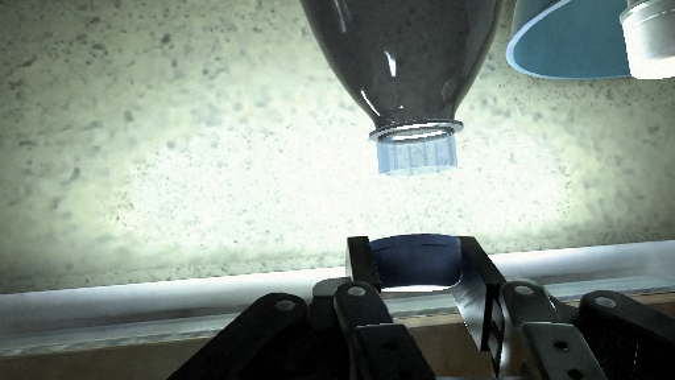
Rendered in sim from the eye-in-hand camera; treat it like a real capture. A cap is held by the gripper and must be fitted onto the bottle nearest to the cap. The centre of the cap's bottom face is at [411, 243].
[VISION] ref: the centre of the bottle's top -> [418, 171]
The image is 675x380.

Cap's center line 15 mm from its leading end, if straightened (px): [415, 287]
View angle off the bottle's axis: 84 degrees
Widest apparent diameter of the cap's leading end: 95 px
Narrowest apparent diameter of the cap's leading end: 17 px
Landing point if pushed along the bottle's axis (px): [405, 173]
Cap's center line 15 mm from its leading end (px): [415, 287]
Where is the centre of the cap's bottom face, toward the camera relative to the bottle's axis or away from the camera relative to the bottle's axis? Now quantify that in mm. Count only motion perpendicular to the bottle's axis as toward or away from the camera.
Unclear from this view: somewhere between 10.0 mm toward and 7.0 mm away. I'd look again from closer, or from another side.
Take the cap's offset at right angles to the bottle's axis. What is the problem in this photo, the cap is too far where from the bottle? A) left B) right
A
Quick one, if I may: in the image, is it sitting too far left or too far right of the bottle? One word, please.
left
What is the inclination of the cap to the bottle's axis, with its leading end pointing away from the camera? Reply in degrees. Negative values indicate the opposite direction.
12
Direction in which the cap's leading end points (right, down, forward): [-0.03, -0.96, 0.29]
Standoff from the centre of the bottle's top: 23.9 mm
